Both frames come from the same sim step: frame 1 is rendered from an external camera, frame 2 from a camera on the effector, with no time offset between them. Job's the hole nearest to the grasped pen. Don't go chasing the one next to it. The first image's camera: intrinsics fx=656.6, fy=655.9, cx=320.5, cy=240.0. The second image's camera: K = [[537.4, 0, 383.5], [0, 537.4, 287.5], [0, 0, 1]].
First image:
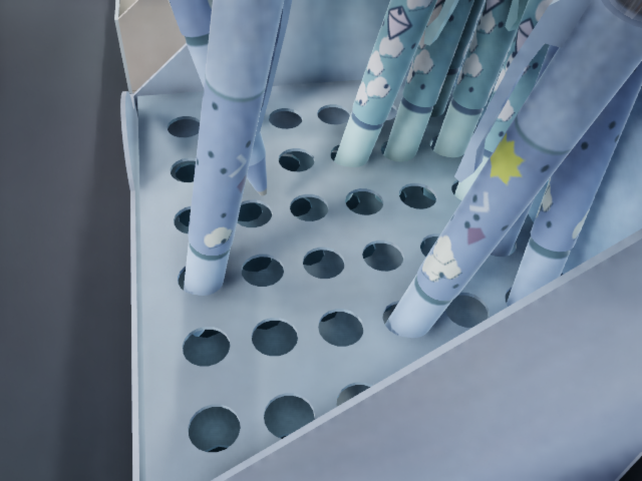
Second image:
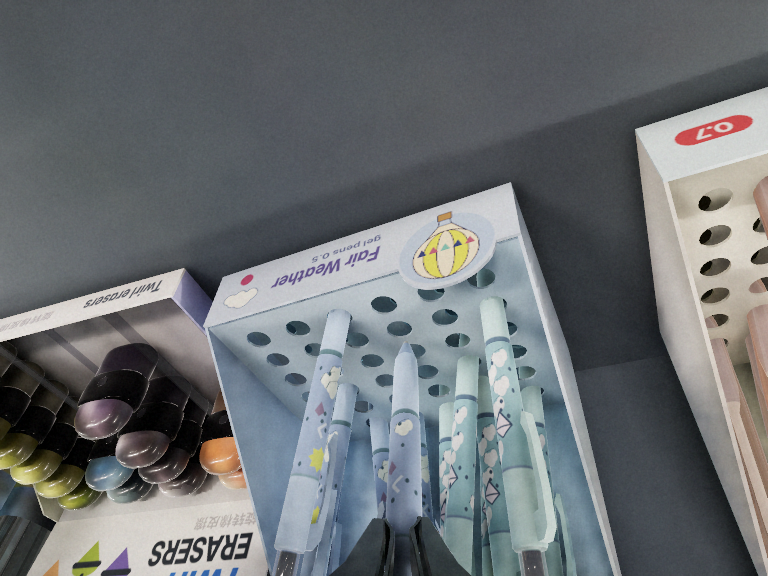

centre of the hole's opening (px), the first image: (252, 213)
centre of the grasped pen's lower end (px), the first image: (263, 193)
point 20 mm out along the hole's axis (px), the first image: (250, 161)
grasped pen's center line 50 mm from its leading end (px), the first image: (206, 35)
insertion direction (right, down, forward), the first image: [-0.04, 0.69, 0.72]
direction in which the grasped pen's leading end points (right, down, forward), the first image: [0.22, 0.72, 0.66]
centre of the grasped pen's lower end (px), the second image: (406, 343)
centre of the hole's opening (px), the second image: (399, 329)
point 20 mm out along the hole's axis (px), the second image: (398, 364)
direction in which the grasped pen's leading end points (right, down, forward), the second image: [0.05, -0.48, 0.88]
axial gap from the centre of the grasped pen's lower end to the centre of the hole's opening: 5.8 mm
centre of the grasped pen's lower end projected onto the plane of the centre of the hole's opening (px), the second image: (406, 333)
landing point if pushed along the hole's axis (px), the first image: (263, 208)
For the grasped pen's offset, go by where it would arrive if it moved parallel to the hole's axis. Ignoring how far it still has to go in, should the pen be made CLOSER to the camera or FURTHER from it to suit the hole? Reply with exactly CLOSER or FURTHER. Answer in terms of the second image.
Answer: CLOSER
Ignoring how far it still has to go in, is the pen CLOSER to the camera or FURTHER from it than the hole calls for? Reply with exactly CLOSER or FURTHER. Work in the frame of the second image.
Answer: FURTHER
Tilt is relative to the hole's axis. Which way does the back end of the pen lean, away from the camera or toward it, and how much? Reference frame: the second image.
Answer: Toward the camera, 16 degrees.
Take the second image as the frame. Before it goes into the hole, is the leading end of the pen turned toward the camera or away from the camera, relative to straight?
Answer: away
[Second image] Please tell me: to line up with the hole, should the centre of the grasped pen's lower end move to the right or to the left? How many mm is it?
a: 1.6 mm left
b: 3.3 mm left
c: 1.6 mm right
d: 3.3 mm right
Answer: b
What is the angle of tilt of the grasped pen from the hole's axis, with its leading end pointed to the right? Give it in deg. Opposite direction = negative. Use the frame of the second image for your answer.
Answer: 0
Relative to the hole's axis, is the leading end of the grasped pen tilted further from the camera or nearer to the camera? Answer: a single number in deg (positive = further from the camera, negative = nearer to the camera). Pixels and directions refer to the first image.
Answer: -5
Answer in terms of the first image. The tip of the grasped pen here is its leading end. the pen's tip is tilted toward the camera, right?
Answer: yes
